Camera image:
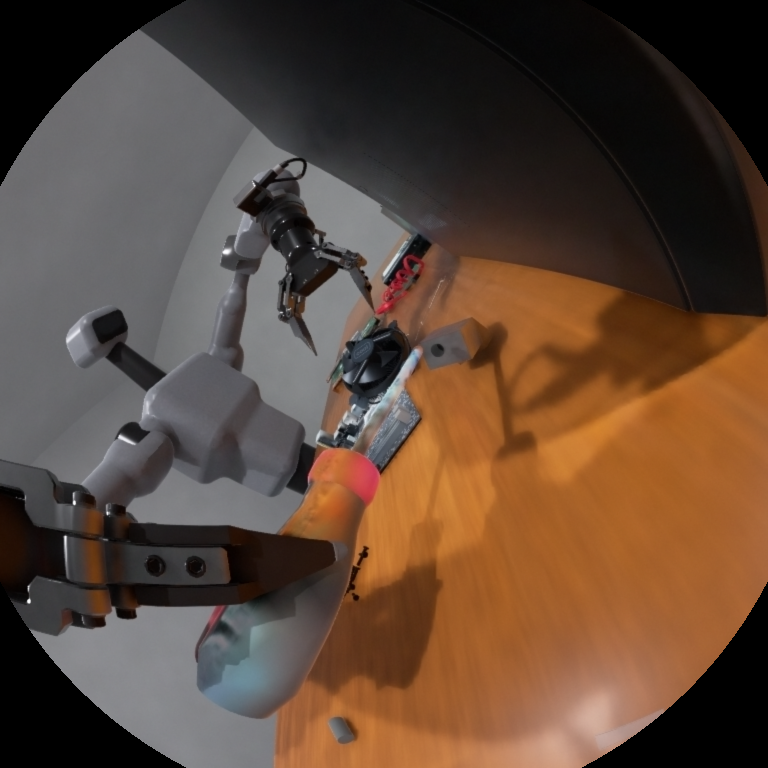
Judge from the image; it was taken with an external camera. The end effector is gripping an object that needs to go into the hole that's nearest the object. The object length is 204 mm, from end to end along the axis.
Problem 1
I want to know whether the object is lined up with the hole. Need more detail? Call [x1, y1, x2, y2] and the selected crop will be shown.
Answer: [380, 300, 480, 400]
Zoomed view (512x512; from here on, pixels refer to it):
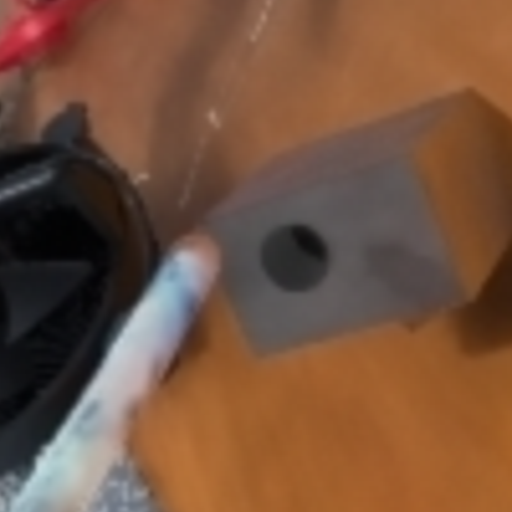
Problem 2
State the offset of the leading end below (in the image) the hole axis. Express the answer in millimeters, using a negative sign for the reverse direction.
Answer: -6.6
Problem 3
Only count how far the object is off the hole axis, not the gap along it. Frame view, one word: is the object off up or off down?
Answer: up
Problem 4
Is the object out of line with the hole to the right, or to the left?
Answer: left
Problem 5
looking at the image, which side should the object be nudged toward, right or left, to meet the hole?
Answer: right
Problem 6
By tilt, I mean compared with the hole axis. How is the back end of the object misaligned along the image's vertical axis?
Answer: Tilted down
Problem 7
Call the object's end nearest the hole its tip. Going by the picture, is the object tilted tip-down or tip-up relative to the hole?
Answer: tip-up
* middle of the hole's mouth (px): (294, 258)
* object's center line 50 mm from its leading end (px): (82, 505)
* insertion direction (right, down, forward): [0.48, -0.45, 0.75]
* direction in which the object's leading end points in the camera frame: [0.32, -0.60, 0.73]
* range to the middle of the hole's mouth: 21.0 cm
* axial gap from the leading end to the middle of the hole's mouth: 18.6 mm
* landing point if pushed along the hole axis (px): (250, 203)
